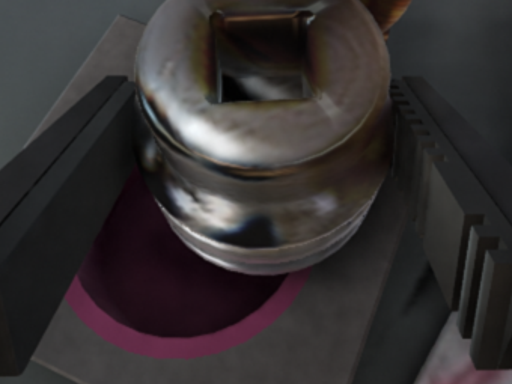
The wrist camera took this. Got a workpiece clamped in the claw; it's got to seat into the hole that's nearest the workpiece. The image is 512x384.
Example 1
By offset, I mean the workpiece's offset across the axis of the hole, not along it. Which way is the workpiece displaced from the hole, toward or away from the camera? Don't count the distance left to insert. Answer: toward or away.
away
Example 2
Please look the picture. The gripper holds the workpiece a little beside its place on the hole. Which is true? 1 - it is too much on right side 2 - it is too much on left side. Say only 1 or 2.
1
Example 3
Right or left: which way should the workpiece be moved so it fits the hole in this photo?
left
